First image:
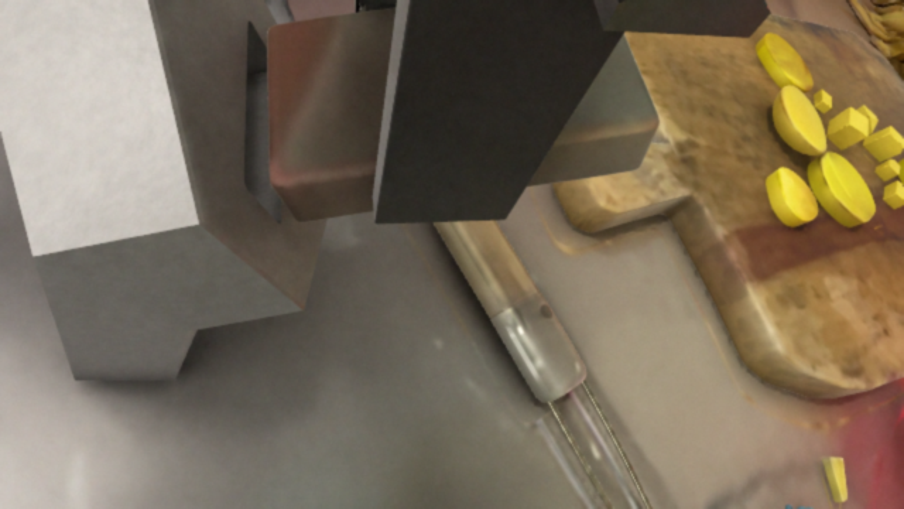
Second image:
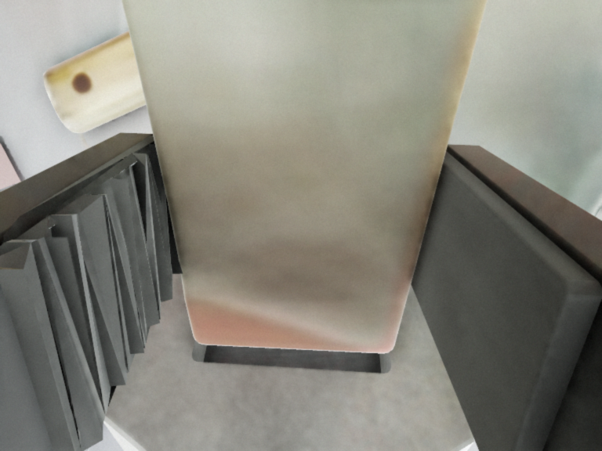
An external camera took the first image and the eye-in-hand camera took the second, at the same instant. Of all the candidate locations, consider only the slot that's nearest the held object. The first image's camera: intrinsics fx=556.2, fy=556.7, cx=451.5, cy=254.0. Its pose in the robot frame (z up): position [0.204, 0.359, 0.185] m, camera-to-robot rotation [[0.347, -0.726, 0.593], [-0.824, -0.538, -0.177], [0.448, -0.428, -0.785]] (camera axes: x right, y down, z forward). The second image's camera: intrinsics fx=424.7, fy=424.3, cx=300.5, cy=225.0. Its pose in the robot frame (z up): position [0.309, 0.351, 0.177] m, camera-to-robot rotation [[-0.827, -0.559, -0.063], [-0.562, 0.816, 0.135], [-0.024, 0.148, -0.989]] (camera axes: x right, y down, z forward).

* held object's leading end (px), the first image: [278, 122]
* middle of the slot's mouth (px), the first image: [264, 120]
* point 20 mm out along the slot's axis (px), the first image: [347, 103]
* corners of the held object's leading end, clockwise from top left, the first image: [264, 23], [288, 74], [292, 224], [264, 185]
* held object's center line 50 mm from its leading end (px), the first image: [486, 90]
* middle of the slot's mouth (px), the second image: [292, 333]
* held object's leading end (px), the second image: [293, 321]
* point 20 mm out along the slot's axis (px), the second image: [293, 282]
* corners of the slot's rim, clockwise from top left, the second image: [206, 297], [384, 308], [391, 373], [188, 361]
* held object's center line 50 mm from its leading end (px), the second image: [297, 141]
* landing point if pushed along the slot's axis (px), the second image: [293, 327]
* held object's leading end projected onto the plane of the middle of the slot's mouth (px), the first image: [267, 124]
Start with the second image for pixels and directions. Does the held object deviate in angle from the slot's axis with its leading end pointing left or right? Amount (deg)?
0 degrees
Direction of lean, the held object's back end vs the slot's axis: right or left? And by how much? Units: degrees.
0 degrees
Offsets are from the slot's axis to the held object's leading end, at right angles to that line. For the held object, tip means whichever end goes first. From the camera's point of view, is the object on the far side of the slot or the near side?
The far side
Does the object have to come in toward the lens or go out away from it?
in
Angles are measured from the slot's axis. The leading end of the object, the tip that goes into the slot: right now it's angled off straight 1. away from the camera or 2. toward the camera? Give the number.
2
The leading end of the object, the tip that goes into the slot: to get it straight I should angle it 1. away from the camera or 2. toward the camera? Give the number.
1
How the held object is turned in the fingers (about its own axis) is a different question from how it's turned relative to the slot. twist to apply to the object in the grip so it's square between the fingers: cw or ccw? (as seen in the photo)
ccw
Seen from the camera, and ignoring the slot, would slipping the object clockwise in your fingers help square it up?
No
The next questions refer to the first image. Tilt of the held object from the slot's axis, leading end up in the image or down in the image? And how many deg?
up, 3 degrees
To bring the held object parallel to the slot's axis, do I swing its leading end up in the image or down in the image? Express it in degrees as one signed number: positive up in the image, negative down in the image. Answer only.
-3
